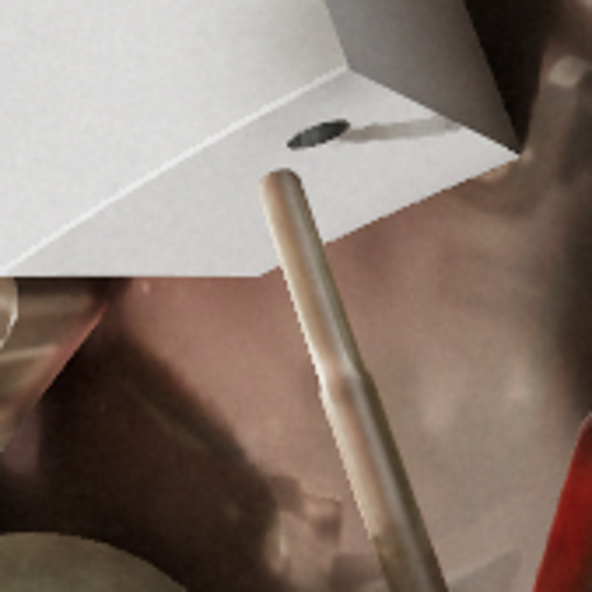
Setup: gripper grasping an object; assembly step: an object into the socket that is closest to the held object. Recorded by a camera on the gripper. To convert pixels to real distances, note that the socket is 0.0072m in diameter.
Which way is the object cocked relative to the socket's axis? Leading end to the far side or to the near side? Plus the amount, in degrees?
10.3° to the far side

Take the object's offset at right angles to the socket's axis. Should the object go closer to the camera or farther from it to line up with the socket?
Farther

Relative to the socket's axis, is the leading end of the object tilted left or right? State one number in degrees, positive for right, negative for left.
+0.5
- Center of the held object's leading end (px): x=277, y=178
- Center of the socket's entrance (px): x=318, y=134
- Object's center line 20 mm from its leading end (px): x=332, y=342
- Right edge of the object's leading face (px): x=298, y=170
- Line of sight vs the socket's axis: 71.4°
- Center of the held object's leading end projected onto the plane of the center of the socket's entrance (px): x=265, y=143
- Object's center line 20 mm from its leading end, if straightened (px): x=337, y=348
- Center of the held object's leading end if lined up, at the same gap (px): x=330, y=168
